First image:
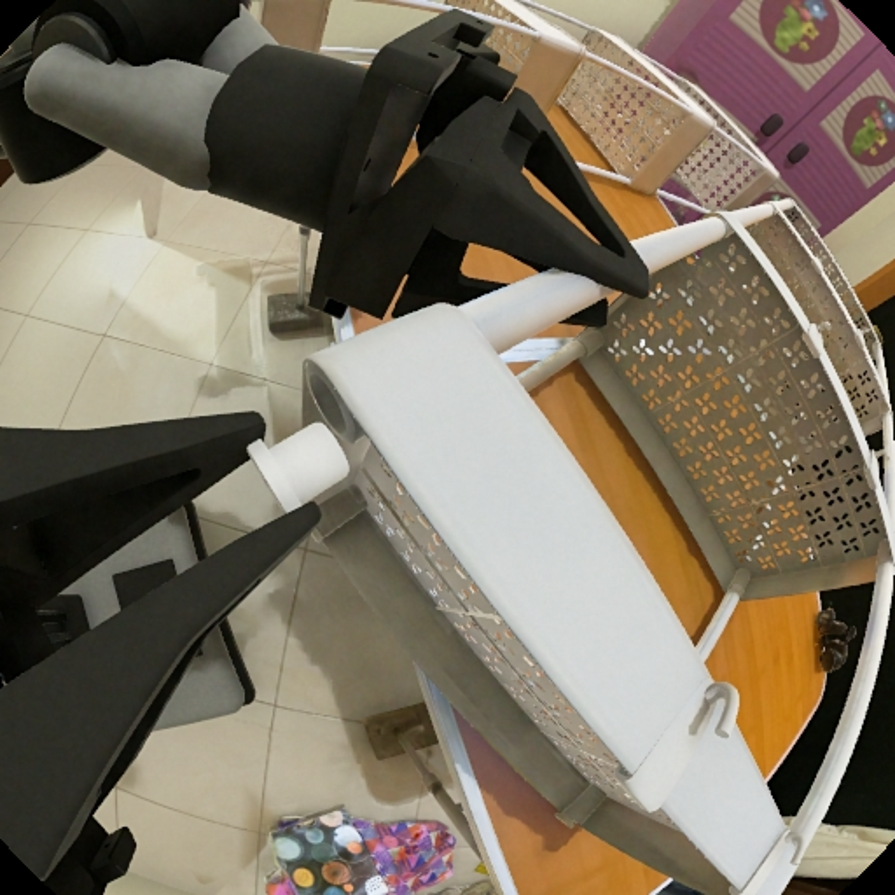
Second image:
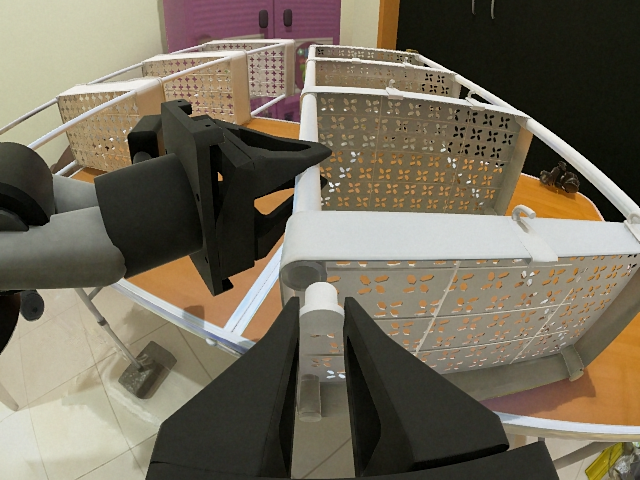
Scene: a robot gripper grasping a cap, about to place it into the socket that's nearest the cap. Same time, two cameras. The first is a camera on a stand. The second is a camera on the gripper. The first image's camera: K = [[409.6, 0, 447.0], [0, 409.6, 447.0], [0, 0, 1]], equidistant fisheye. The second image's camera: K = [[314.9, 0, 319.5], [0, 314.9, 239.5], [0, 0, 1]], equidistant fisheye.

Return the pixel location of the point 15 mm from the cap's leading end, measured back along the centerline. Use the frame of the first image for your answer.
(272, 485)

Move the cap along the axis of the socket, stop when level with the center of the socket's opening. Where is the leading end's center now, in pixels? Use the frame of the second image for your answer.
(320, 286)

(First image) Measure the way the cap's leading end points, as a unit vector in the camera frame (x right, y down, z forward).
[0.75, -0.50, 0.42]

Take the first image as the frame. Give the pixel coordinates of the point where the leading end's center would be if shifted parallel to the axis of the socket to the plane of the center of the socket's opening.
(343, 441)

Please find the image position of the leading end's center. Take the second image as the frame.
(321, 291)

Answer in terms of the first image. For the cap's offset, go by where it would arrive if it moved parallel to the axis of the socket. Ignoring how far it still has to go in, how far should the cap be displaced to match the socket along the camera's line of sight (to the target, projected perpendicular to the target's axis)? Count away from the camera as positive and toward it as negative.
-3 mm

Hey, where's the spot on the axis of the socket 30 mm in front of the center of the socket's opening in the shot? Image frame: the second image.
(302, 341)

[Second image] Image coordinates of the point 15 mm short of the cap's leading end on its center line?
(321, 321)

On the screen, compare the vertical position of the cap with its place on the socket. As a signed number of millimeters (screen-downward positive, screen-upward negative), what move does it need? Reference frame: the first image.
-8 mm

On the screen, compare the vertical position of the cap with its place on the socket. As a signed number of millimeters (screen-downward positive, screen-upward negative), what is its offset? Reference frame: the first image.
+8 mm

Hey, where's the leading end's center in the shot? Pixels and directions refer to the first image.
(333, 447)

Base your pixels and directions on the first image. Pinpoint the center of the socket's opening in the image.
(327, 404)

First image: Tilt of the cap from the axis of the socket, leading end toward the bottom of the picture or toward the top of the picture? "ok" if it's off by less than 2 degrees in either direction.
ok

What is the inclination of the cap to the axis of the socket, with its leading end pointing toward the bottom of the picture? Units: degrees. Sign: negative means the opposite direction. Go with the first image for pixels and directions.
0.0

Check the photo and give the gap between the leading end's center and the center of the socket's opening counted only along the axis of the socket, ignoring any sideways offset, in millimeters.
3 mm

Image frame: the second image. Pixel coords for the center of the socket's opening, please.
(303, 277)

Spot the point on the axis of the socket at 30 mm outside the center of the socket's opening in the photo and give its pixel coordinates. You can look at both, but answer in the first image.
(198, 482)
